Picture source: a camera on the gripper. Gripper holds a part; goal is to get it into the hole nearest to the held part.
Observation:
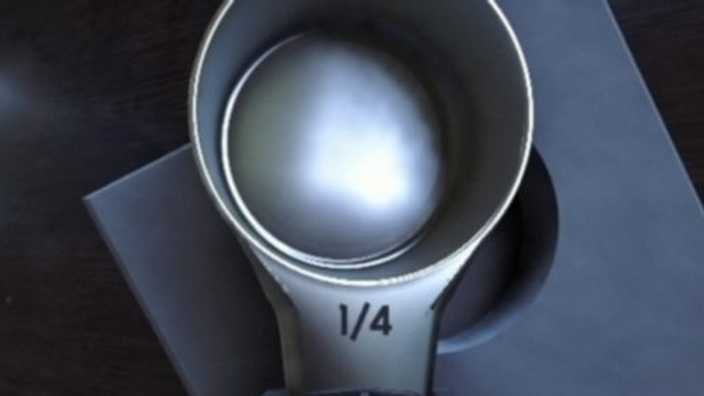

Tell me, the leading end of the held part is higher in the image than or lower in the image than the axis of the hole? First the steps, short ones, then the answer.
Leading end at (341, 146), hole at (433, 224)
Gap along the axis ≈ 2.3 mm
Pushed straight in, it lands at (339, 148)
Its miss has a component of 74.4 px toward the top of the picture
Scale that way ≈ 4.58 px/mm
Offset = 74.4 / 4.58 = 16.2 mm
Answer: Higher
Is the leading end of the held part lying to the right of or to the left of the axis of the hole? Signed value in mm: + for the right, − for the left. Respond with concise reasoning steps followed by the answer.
Leading end at (341, 146), hole at (433, 224)
Gap along the axis ≈ 2.3 mm
Pushed straight in, it lands at (339, 148)
Its miss has a component of 94.9 px to the left
Scale that way ≈ 4.48 px/mm
Offset = 94.9 / 4.48 = 21.2 mm
Answer: -21.2
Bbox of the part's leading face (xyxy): [215, 17, 463, 271]
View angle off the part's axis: 15°
